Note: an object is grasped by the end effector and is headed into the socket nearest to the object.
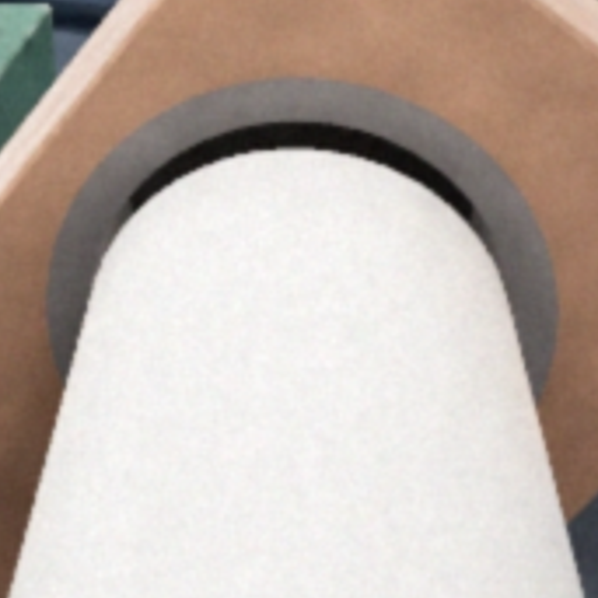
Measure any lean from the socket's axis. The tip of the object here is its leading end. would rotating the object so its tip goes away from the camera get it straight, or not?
yes
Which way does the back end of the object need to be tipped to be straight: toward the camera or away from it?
The back end needs to be tipped toward the camera.
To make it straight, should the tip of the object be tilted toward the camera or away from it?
The tip should be tilted 3° away from the camera.
